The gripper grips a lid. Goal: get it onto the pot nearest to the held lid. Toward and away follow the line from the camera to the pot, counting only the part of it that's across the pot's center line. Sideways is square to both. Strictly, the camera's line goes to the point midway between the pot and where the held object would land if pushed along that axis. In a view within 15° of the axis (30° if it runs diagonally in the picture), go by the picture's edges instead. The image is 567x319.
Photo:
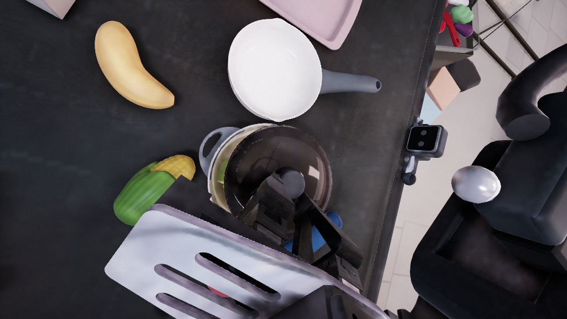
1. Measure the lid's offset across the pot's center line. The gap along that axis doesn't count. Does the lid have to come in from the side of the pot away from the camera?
Yes
